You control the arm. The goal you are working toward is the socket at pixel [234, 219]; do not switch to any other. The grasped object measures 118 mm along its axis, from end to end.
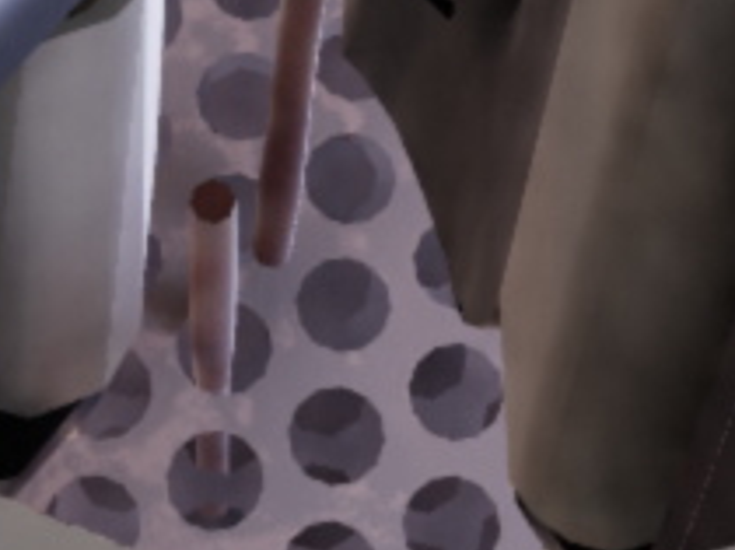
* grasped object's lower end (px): [272, 249]
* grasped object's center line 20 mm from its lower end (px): [282, 160]
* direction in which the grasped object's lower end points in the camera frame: [-0.05, 0.51, 0.86]
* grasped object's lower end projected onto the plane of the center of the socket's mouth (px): [271, 258]
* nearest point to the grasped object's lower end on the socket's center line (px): [234, 210]
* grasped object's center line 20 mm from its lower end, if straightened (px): [277, 188]

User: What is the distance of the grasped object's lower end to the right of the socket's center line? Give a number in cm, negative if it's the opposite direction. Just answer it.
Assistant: 0.3

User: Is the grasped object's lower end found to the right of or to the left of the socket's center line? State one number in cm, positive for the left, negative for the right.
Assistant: -0.3

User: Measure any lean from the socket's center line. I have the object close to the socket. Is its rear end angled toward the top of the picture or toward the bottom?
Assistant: Top

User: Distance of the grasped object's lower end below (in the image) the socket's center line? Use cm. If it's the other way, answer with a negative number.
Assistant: 0.3

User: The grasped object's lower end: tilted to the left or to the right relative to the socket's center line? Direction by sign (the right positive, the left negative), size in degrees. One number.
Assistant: -1
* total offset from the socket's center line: 0.5 cm
